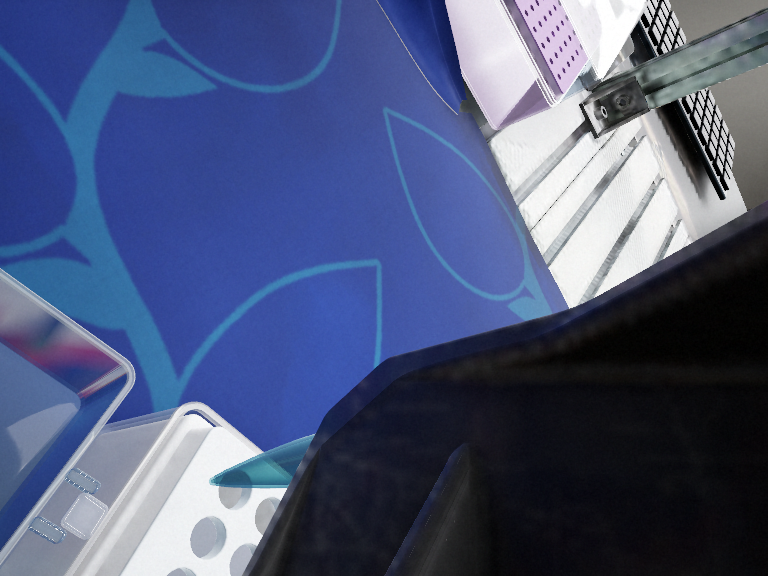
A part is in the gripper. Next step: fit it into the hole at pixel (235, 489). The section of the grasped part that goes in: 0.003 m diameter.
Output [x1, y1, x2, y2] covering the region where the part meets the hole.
[110, 326, 360, 576]
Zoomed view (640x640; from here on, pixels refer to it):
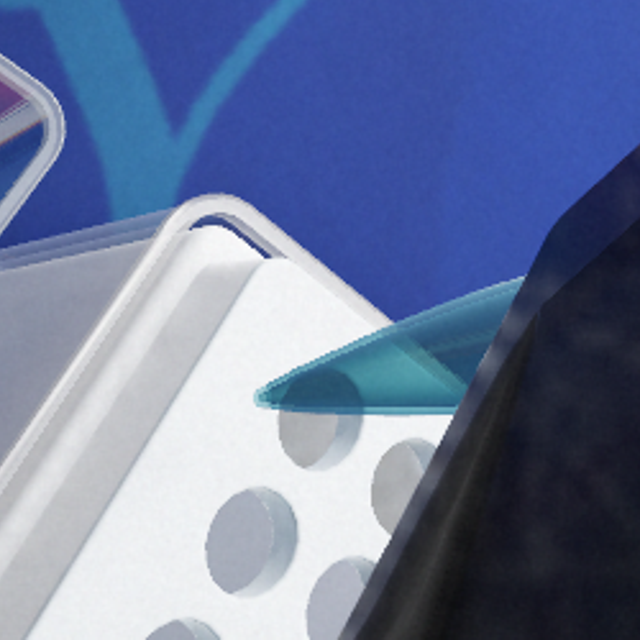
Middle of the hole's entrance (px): [321, 419]
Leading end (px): [262, 397]
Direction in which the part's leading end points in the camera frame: [-0.53, 0.30, 0.79]
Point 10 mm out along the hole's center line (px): [394, 419]
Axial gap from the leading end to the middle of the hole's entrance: 7 mm
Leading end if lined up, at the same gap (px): [368, 419]

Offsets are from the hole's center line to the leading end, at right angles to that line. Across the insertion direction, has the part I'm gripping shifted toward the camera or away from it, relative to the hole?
It has shifted toward the camera.

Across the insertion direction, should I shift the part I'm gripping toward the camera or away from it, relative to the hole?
I should shift it away from the camera.

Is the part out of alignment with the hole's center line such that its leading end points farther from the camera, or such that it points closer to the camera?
Farther

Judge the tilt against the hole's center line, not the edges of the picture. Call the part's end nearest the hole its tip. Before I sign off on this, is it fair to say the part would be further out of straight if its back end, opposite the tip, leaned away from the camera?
No

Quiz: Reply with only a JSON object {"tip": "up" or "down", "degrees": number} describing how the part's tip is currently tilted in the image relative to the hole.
{"tip": "down", "degrees": 3}

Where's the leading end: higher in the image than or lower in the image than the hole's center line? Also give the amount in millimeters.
2 mm higher
